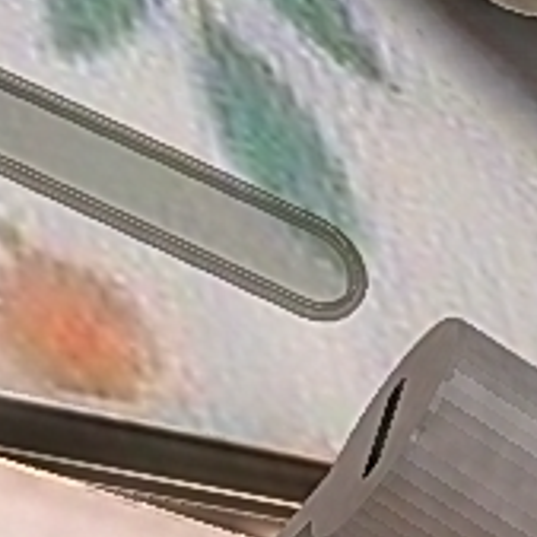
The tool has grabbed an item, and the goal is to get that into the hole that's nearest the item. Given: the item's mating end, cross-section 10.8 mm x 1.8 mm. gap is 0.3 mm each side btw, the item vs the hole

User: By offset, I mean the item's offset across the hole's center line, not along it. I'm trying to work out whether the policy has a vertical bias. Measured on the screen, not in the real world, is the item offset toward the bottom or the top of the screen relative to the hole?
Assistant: Top
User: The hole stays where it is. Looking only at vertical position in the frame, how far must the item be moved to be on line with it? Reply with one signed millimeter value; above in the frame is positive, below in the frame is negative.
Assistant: -8 mm
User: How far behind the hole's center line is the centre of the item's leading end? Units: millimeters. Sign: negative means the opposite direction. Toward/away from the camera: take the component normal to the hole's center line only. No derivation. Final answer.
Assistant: 4
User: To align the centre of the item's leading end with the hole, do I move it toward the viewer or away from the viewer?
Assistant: Toward
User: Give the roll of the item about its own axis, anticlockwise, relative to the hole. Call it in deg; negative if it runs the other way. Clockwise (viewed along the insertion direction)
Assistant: -2
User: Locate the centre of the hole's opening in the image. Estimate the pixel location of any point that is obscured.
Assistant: (383, 428)
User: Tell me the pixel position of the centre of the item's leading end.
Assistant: (365, 291)
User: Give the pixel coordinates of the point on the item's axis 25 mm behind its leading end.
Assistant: (72, 159)
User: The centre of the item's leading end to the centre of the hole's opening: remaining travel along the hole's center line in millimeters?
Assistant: 6 mm
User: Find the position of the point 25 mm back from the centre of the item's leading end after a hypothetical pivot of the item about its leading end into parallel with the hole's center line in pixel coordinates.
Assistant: (93, 116)
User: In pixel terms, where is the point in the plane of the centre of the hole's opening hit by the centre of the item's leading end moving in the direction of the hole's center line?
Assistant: (430, 334)
